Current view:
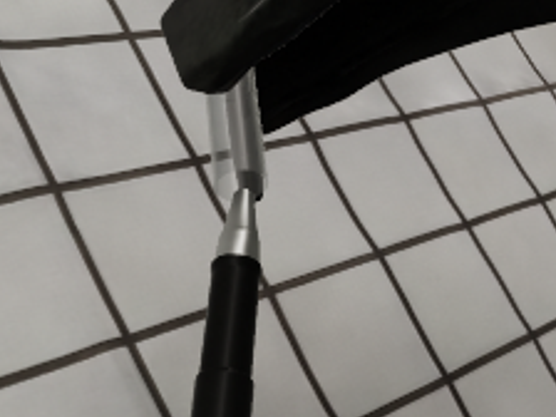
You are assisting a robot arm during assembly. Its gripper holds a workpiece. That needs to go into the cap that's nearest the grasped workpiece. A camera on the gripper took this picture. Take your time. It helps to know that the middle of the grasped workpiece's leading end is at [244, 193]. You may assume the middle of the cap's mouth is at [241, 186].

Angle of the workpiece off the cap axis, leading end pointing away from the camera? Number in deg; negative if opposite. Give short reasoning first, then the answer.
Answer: If it were straight, the workpiece would be seen about 55° from end-on
It's seen about 53° from end-on
Its back end leans 55 - 53 = 2° towards the camera, so its leading end points away from the camera
So: 2
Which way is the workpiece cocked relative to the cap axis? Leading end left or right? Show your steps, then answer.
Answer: Leading end at [244, 193]
30 mm back along its center line: [228, 344]
If it were straight, that would be at [261, 347]
The difference has a component of 32.3 px left
At about 6.3 px/mm, that's 32.3 / 6.3 = 5.1 mm
Its back end leans asin(5.1 / 30) = 10° that way, so its leading end points right
So: Right
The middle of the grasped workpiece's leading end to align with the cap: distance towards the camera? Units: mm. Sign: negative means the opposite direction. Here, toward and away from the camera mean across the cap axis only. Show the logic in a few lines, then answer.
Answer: Leading end at [244, 193], cap at [241, 186]
Gap along the axis ≈ 4.1 mm
Pushed straight in, it lands at [242, 174]
Its miss has a component of 11.4 px towards the camera
Scale that way ≈ 3.29 px/mm
Offset = 11.4 / 3.29 = 3.5 mm
So: -3.5
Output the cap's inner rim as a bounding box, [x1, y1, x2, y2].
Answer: [215, 170, 266, 200]
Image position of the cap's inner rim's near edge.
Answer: [239, 171]
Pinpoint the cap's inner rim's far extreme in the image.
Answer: [242, 200]
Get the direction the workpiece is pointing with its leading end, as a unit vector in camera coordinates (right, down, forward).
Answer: [0.11, -0.83, 0.54]
